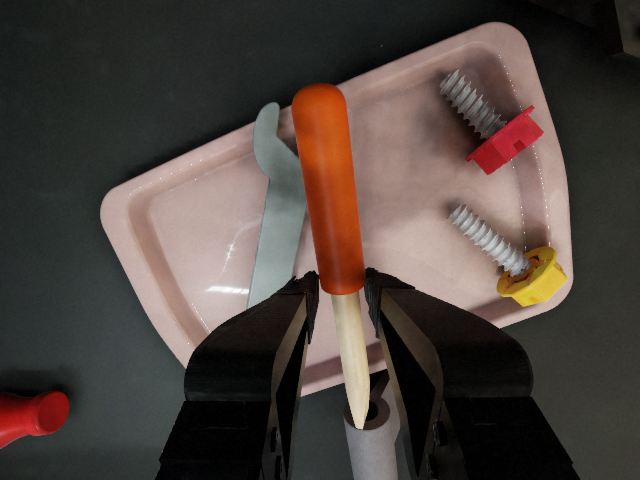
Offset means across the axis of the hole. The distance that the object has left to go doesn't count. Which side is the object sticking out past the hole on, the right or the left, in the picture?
left
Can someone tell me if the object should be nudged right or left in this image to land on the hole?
It should be nudged right.
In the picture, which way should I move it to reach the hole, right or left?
right
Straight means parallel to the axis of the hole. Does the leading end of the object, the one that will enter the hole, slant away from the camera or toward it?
away
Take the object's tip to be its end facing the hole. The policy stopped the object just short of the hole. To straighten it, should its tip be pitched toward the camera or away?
Its tip should be pitched toward the camera.
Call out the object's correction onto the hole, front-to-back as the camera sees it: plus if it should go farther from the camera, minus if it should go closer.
+8 mm
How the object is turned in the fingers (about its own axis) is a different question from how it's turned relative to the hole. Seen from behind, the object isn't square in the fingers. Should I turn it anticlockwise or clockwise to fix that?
anticlockwise
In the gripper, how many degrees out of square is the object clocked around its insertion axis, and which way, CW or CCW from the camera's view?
20° CW
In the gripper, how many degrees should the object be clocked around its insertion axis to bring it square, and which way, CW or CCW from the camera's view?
20° CCW
